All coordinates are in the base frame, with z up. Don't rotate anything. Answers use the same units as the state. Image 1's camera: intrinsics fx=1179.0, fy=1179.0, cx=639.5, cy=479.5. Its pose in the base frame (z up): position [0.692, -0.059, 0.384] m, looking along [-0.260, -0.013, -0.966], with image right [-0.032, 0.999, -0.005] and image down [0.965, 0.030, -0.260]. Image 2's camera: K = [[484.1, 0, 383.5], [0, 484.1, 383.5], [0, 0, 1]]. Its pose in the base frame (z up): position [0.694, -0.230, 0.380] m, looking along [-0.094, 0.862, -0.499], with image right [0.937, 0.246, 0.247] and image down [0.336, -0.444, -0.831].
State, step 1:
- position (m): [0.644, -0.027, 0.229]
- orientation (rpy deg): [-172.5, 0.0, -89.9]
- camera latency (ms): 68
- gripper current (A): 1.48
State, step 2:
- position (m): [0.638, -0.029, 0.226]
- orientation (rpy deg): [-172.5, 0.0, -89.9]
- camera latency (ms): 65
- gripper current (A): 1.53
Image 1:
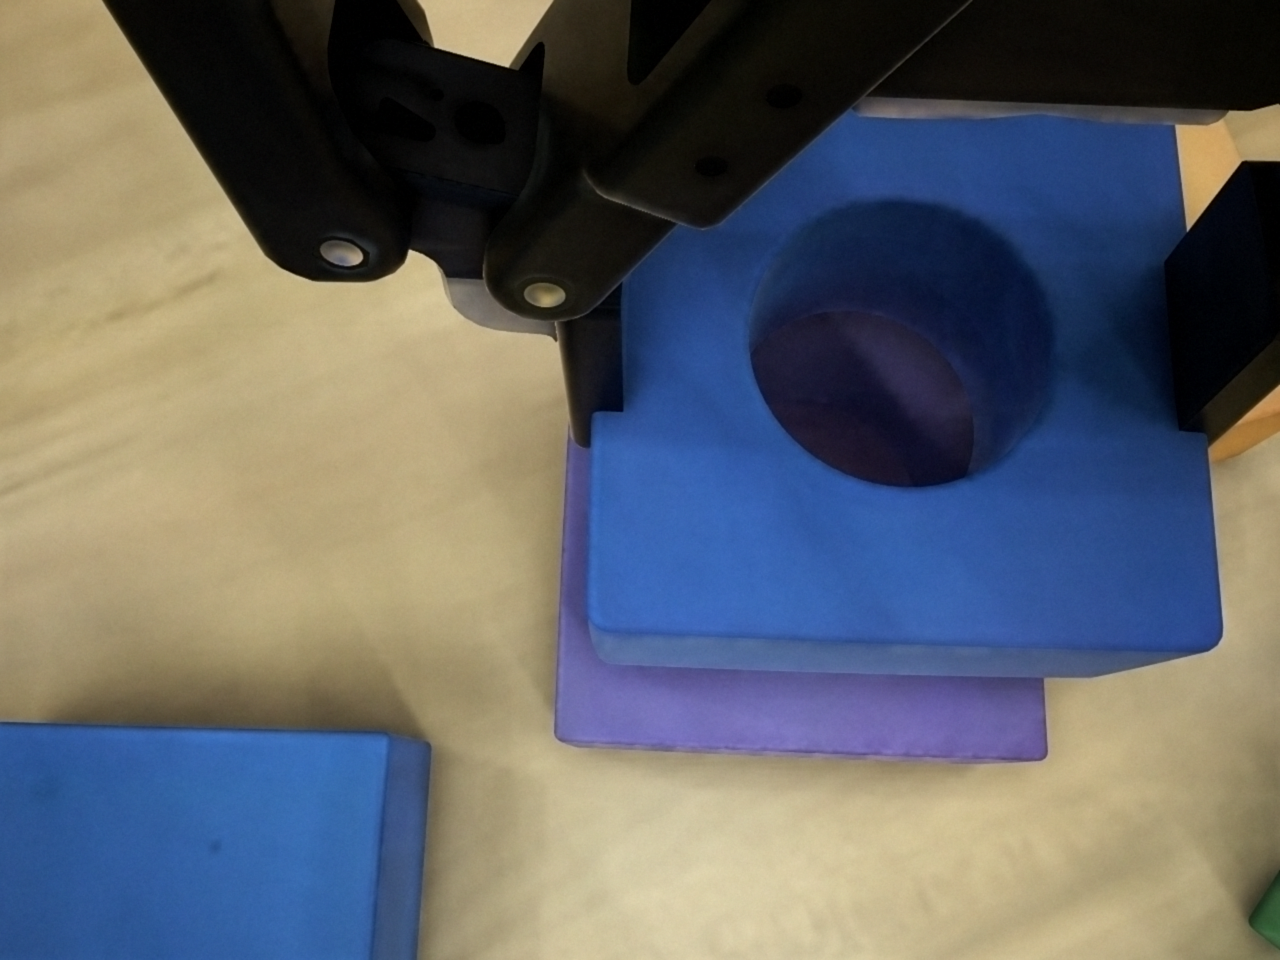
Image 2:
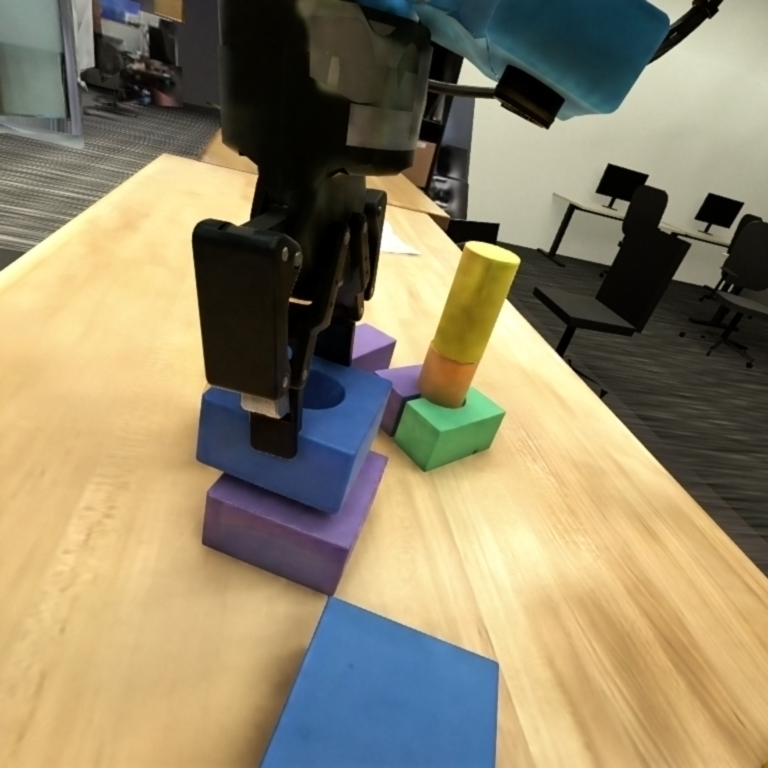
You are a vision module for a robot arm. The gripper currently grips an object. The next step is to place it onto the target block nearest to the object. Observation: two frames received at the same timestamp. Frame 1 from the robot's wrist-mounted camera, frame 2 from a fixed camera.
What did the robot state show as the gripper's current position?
[0.638, -0.029, 0.226]
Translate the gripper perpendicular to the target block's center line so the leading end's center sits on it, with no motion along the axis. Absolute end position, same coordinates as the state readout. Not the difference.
[0.650, -0.035, 0.226]
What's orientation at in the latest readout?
[-172.5, 0.0, -89.9]
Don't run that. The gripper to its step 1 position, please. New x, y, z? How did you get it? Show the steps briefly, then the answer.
Now at [0.638, -0.029, 0.226]
Move by [0.006, 0.002, 0.003]
x: 0.638 + 0.006 = 0.644
y: -0.029 + 0.002 = -0.027
z: 0.226 + 0.003 = 0.229
Answer: [0.644, -0.027, 0.229]
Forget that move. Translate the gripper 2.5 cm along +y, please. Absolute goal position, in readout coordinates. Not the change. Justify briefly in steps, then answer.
Now at [0.638, -0.029, 0.226]
Move by [0.000, 0.025, 0.000]
x: 0.638 + 0.000 = 0.638
y: -0.029 + 0.025 = -0.004
z: 0.226 + 0.000 = 0.226
Answer: [0.638, -0.004, 0.226]
